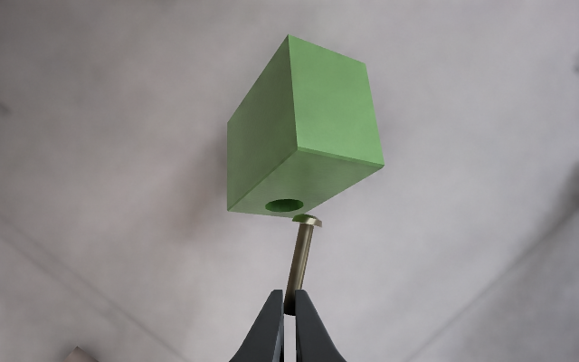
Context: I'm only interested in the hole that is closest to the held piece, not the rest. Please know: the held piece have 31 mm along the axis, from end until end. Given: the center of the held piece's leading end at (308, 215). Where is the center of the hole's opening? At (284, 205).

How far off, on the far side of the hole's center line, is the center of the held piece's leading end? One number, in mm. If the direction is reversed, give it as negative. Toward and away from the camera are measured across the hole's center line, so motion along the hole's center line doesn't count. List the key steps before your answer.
Leading end at (308, 215), hole at (284, 205)
Gap along the axis ≈ 4.8 mm
Pushed straight in, it lands at (307, 201)
Its miss has a component of 2.6 px to the near side
Scale that way ≈ 1.0 px/mm
Offset = 2.6 / 1.0 = 2.6 mm
So: -2.6
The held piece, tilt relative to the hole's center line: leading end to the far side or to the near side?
Near side
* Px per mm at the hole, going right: 3.0
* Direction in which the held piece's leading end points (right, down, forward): [0.21, -0.96, 0.17]
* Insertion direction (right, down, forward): [-0.06, -0.92, 0.39]
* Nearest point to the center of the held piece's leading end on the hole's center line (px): (285, 219)
